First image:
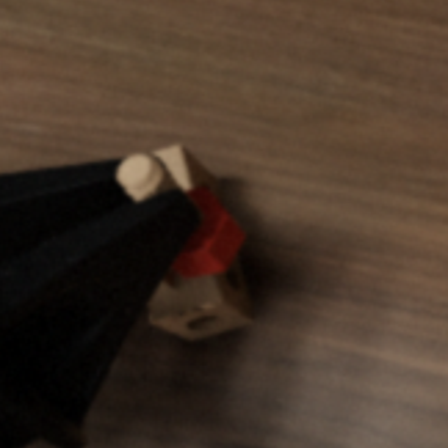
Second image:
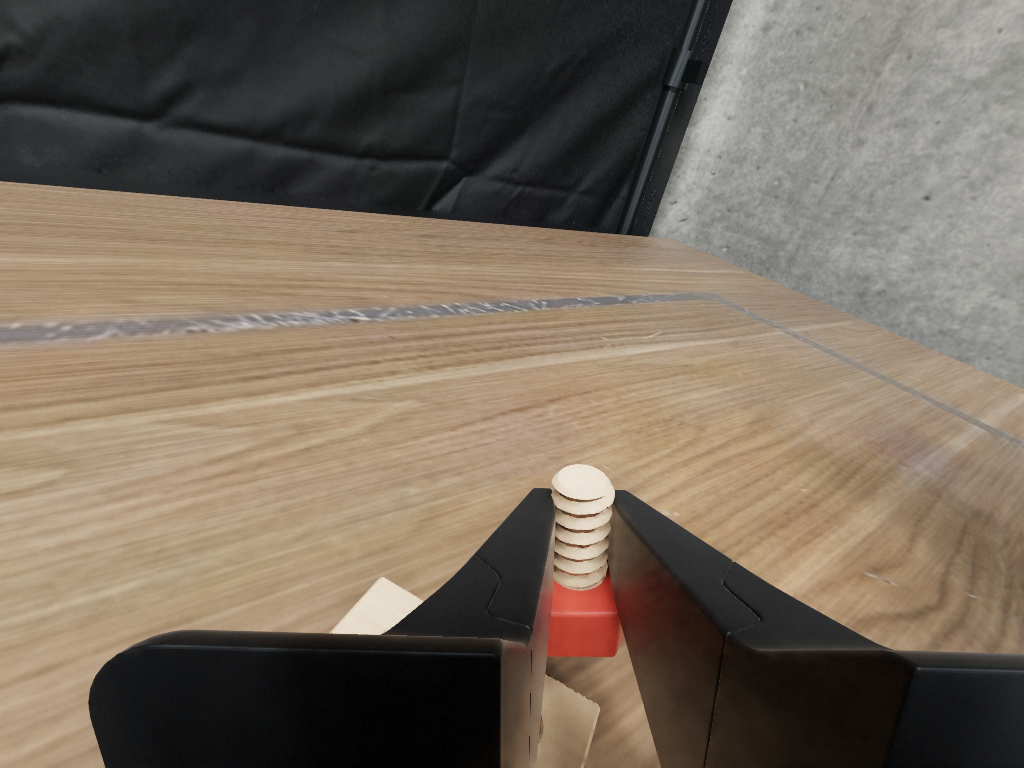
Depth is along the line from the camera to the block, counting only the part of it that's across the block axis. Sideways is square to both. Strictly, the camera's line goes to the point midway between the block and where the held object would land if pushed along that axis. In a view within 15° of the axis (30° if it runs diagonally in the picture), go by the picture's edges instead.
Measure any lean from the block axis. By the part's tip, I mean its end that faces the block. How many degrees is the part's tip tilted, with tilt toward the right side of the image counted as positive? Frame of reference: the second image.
14°

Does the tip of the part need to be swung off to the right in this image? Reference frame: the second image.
No.

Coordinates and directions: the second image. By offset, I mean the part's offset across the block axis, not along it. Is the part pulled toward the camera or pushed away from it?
pushed

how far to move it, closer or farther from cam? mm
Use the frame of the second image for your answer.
closer, 17.9 mm

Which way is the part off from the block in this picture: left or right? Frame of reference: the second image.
right
